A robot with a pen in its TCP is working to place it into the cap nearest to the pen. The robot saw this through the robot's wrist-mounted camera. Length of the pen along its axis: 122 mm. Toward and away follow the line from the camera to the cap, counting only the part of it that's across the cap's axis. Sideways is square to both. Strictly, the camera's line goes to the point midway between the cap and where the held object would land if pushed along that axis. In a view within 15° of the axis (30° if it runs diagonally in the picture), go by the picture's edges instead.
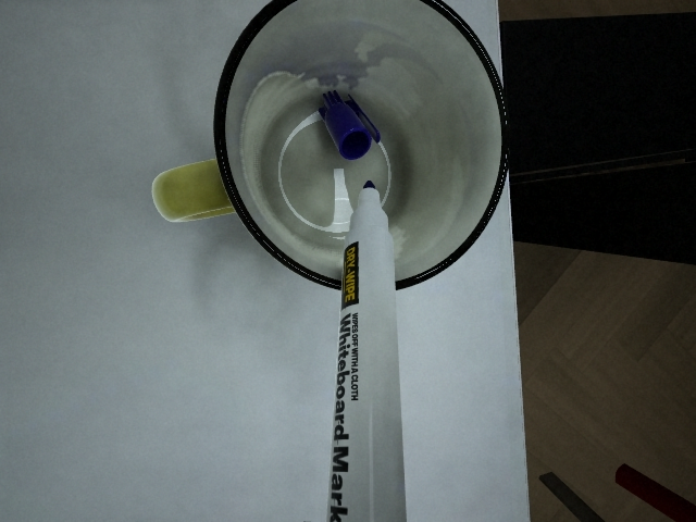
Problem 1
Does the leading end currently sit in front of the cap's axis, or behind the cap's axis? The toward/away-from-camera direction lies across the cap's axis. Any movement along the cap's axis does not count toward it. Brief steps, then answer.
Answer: Leading end at (369,181), cap at (355,144)
Gap along the axis ≈ 34.6 mm
Pushed straight in, it lands at (340,132)
Its miss has a component of 18.9 px toward the viewer
Scale that way ≈ 1.93 px/mm
Offset = 18.9 / 1.93 = 9.8 mm
=> in front

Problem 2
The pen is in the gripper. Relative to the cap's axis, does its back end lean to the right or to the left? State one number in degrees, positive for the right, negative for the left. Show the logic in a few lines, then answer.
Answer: Leading end at (369,181)
50 mm back along its center line: (368,302)
If it were straight, that would be at (435,293)
The difference has a component of 60.3 px to the left
At about 3.67 px/mm, that's 60.3 / 3.67 = 16.4 mm
Its back end leans asin(16.4 / 50) = 19° that way, so its leading end points to the right
=> -19
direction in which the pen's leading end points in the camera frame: [0.05, -0.81, 0.59]
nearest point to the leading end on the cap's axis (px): (385,193)
